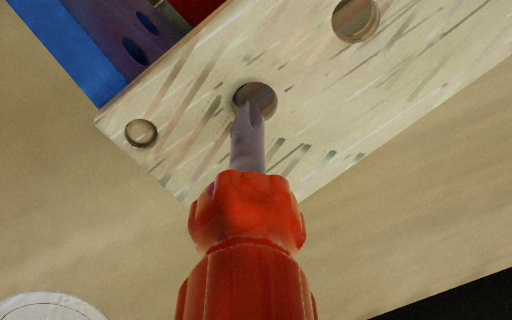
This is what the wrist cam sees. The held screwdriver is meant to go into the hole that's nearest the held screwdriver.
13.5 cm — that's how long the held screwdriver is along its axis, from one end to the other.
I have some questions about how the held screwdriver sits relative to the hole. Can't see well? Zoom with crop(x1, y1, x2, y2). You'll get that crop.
crop(210, 40, 330, 160)
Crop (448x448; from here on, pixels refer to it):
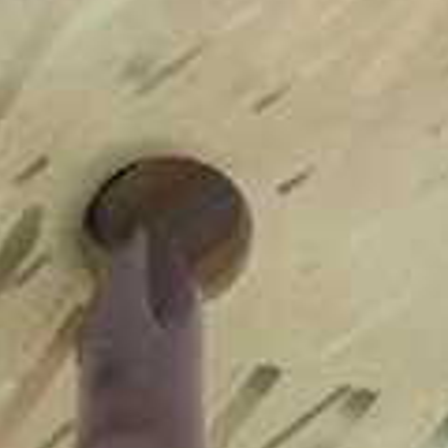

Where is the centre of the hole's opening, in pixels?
(167, 237)

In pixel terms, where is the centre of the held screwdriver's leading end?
(141, 250)

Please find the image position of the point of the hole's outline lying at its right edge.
(252, 222)

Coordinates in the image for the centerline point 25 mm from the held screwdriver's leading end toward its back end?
(139, 399)

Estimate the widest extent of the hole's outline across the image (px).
170 px

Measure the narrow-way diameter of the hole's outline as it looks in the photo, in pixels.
155 px

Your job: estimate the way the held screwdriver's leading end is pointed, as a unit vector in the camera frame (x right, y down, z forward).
[-0.01, -0.52, 0.86]

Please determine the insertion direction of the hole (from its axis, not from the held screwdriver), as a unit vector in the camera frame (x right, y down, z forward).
[-0.08, -0.50, 0.87]

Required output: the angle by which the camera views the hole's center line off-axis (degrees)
24°

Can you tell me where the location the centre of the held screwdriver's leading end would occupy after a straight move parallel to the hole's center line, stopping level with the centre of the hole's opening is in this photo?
(137, 226)

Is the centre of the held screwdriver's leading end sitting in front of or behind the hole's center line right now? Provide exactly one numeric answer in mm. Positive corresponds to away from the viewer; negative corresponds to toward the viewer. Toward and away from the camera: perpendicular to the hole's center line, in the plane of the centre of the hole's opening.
-1.5

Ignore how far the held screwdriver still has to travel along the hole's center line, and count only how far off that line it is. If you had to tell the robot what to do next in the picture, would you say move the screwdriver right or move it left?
I'd say move it right.

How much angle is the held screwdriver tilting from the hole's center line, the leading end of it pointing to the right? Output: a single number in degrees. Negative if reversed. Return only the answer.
4

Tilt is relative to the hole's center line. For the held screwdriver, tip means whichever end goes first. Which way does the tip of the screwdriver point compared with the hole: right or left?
Right
